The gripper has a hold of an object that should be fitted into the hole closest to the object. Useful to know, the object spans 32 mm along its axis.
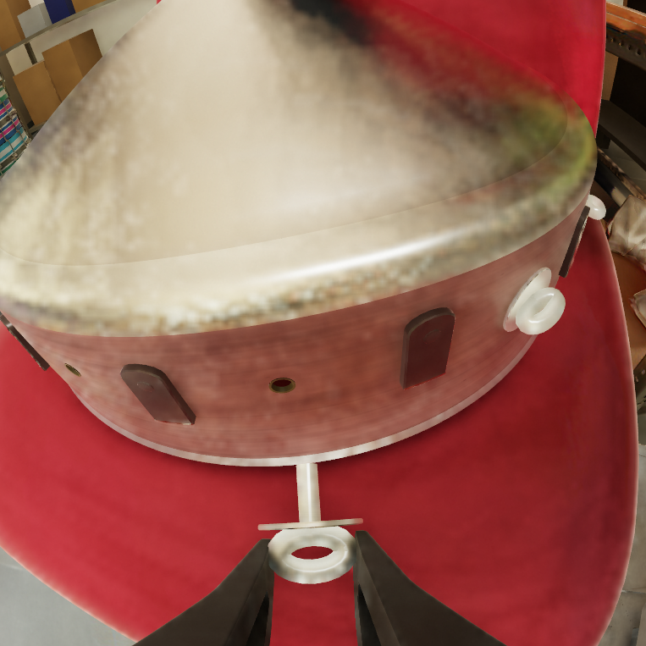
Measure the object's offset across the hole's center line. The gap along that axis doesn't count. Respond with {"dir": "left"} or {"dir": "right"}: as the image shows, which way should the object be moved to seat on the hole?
{"dir": "left"}

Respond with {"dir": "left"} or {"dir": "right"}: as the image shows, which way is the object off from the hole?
{"dir": "right"}

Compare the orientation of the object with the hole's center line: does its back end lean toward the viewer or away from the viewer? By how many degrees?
14 deg away

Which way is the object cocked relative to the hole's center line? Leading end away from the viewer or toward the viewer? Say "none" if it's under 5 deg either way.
toward

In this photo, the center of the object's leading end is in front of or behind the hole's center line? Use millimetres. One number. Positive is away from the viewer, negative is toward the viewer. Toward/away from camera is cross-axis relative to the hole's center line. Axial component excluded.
0.6

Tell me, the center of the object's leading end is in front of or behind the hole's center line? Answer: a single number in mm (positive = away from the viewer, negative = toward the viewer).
0.6

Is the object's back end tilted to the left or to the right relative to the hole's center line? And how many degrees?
1 deg left
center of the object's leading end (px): (306, 464)
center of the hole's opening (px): (282, 386)
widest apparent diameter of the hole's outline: 21 px
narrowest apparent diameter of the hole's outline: 11 px
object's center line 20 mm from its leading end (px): (311, 540)
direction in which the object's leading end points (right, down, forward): [-0.06, -0.94, 0.34]
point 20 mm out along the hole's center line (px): (286, 448)
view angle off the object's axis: 82 deg
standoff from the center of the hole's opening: 25.0 mm
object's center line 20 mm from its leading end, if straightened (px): (313, 538)
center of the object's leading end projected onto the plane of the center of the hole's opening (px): (299, 386)
